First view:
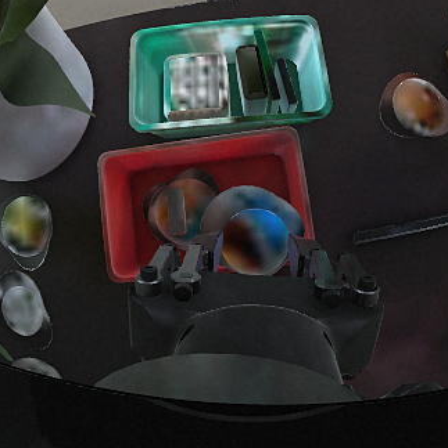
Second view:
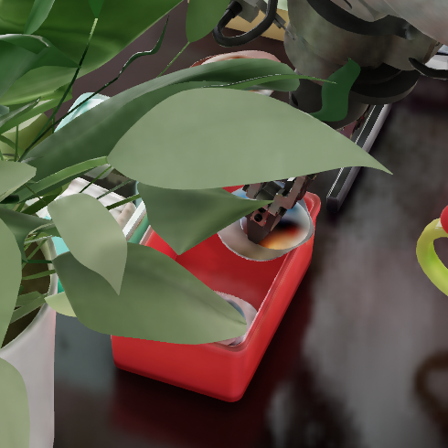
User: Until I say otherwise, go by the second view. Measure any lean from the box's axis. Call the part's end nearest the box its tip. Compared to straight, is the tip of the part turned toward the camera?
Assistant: No

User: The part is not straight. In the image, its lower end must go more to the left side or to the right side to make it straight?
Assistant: right

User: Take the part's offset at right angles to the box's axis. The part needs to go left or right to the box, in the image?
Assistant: Left

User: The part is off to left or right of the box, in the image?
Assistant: Right

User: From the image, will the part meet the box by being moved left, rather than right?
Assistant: Yes

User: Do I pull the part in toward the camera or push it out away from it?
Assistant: Pull it in toward the camera, 22.0 mm.

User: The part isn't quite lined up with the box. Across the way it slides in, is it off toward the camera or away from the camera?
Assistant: away
